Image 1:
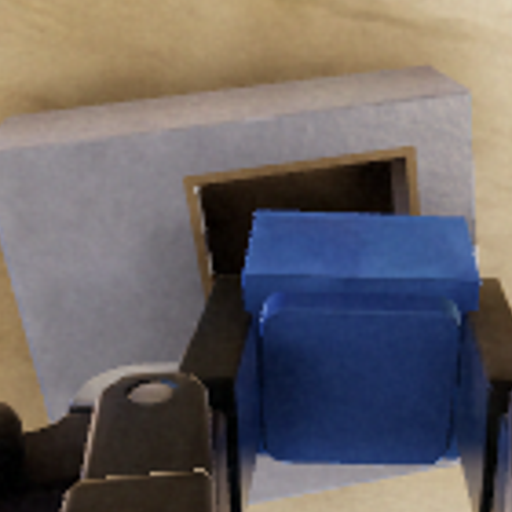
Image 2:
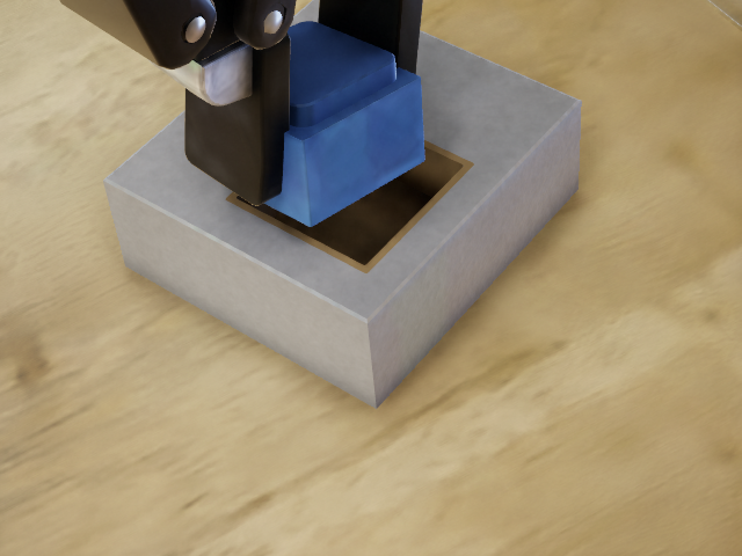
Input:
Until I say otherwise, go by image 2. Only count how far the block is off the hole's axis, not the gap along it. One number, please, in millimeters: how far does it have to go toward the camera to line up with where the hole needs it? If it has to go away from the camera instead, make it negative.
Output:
-1.3 mm
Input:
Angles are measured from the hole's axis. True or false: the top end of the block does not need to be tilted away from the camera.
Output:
True
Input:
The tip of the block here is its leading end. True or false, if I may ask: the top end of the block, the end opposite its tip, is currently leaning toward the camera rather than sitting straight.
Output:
False
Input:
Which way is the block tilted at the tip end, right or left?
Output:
Left
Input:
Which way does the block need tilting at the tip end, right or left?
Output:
Right
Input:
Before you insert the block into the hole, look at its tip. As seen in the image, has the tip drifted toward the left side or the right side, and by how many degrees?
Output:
The left side, 1.6 degrees
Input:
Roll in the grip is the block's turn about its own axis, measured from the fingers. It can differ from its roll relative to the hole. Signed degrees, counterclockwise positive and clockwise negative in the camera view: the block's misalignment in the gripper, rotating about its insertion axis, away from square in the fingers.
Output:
-1.7°
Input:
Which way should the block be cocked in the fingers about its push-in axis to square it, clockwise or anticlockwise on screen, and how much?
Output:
anticlockwise, 1.7°
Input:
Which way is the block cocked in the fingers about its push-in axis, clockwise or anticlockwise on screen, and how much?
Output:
clockwise, 1.7°
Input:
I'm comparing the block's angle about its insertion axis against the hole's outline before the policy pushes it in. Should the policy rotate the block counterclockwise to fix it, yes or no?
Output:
Yes.
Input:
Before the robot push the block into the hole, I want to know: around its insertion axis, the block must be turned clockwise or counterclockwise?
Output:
Counterclockwise
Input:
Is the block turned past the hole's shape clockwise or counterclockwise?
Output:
clockwise
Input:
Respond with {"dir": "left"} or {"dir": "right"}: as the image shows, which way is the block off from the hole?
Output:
{"dir": "left"}
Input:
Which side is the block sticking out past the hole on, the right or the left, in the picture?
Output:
left
